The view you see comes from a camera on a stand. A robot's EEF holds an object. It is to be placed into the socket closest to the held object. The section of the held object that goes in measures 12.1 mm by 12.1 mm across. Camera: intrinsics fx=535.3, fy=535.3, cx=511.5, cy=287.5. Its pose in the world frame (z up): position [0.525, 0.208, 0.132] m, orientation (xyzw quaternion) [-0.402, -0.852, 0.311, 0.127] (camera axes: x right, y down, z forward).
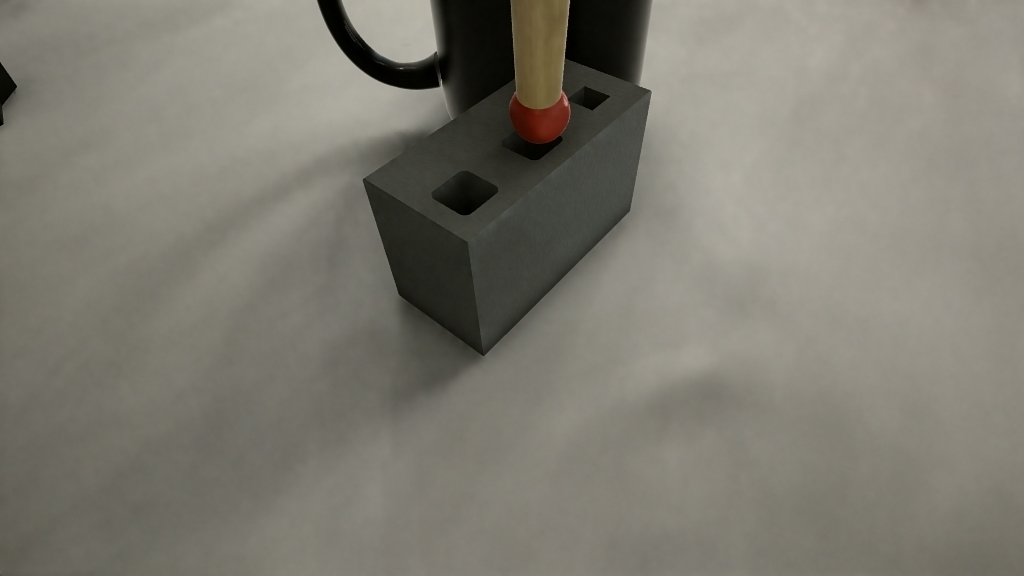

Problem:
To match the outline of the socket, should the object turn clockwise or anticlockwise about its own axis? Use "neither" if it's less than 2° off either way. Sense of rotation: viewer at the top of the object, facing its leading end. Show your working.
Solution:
Across its leading end, its midline runs from (521, 141) to (556, 122)
Matched to the socket, that would run from (525, 144) to (552, 119)
So it's rolled about 14° clockwise
Final answer: anticlockwise

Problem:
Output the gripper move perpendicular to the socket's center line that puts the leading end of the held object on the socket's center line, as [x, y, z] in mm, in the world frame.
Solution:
[1.7, -1.1, 0.0]

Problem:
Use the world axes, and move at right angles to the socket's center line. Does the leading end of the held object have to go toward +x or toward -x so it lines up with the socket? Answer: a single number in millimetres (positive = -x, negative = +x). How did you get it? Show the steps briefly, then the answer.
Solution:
Move to the right ≈ -1.9 mm, along [-0.62, 0.78, 0.00]
Move further from the camera ≈ -0.6 mm, along [-0.78, -0.62, 0.00]
x: -1.9 × -0.62 + -0.6 × -0.78 = 1.6 mm
Final answer: -1.6

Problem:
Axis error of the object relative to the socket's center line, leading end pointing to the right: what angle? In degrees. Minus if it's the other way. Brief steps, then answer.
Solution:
Leading end at (539, 131)
30 mm back along its center line: (540, 24)
If it were straight, that would be at (539, 13)
The difference has a component of 0.5 px to the right
At about 4.65 px/mm, that's 0.5 / 4.65 = 0.1 mm
Its top leans asin(0.1 / 30) = 0° that way
Final answer: 0

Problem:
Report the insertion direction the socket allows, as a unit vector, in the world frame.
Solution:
[0.00, 0.00, -1.00]

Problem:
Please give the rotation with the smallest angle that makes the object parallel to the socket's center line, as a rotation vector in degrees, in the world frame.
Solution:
[6, -7, 0]

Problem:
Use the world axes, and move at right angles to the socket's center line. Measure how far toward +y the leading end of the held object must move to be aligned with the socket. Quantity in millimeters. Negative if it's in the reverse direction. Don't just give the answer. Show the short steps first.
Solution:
Move to the right ≈ -1.9 mm, along [-0.62, 0.78, 0.00]
Move further from the camera ≈ -0.6 mm, along [-0.78, -0.62, 0.00]
y: -1.9 × 0.78 + -0.6 × -0.62 = -1.1 mm
Final answer: -1.1

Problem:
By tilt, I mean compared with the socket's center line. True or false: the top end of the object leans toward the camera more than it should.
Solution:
True

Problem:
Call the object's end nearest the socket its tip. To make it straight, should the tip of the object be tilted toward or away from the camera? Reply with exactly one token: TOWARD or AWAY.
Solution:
TOWARD
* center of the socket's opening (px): (531, 141)
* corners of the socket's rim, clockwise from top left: (497, 143), (528, 121), (566, 138), (535, 162)
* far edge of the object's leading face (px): (539, 116)
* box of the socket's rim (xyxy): [497, 121, 566, 162]
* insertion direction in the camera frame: [0.03, 0.63, 0.77]
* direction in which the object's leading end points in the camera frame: [0.03, 0.51, 0.86]
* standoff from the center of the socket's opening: 2.4 mm
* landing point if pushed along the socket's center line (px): (539, 139)
